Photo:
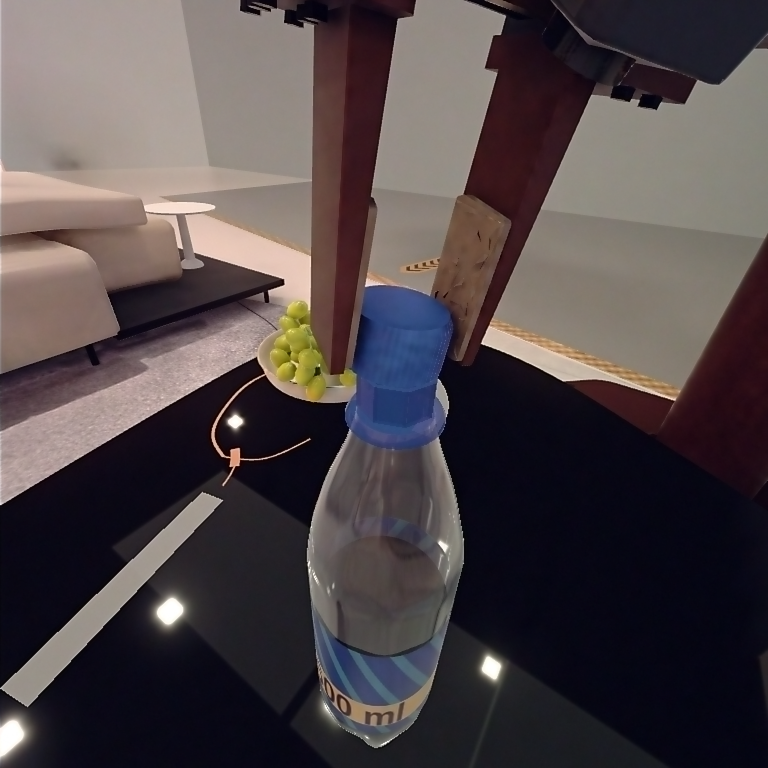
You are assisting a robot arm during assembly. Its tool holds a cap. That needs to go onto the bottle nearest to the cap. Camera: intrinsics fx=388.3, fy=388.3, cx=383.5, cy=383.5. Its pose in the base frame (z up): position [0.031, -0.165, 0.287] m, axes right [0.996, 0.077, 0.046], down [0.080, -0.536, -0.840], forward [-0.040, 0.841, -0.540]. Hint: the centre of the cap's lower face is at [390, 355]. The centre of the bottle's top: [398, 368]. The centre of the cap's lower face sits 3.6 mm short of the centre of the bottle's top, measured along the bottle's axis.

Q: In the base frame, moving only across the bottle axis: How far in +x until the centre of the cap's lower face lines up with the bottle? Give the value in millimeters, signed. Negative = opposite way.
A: 2.8

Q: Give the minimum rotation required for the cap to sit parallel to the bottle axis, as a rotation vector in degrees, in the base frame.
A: [-3, -7, 0]

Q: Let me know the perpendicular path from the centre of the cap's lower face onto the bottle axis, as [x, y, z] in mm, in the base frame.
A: [2.8, -0.8, 0.0]

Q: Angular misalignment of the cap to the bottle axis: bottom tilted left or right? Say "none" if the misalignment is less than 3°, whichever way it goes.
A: left

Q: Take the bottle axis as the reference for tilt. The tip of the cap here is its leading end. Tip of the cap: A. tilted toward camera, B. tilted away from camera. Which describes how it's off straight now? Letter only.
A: B

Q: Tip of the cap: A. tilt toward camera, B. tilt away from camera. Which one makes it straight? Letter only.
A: A

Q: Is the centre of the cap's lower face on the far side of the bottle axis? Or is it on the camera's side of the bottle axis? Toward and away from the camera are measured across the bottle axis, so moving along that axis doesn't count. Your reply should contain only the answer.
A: far side
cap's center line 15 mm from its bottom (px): [400, 309]
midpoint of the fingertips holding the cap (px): [391, 343]
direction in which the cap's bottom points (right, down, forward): [-0.17, 0.80, 0.58]
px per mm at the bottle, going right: 3.4
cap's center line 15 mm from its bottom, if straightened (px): [393, 307]
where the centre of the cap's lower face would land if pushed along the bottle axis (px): [389, 366]
